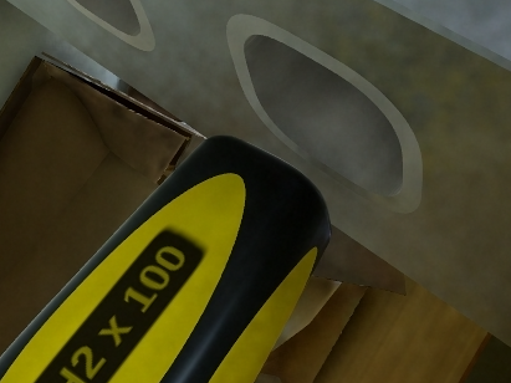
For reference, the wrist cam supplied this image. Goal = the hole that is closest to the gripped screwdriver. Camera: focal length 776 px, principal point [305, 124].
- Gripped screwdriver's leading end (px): [279, 175]
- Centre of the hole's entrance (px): [322, 119]
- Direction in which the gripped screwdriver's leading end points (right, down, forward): [0.54, -0.74, 0.40]
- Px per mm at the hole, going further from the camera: 2.8
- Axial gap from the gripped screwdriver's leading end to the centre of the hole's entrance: 6 mm
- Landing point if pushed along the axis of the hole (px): [305, 146]
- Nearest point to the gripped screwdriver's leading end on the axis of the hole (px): [293, 150]

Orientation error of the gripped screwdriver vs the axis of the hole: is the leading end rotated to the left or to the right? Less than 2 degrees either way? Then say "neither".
Left

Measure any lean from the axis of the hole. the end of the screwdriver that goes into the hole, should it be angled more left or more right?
right

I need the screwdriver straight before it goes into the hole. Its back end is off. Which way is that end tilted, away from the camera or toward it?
Toward the camera.

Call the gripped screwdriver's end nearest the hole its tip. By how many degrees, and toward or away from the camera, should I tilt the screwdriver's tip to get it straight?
3 degrees, toward the camera.

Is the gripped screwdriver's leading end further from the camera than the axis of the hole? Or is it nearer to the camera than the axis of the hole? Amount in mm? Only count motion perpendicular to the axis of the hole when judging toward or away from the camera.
13 mm further
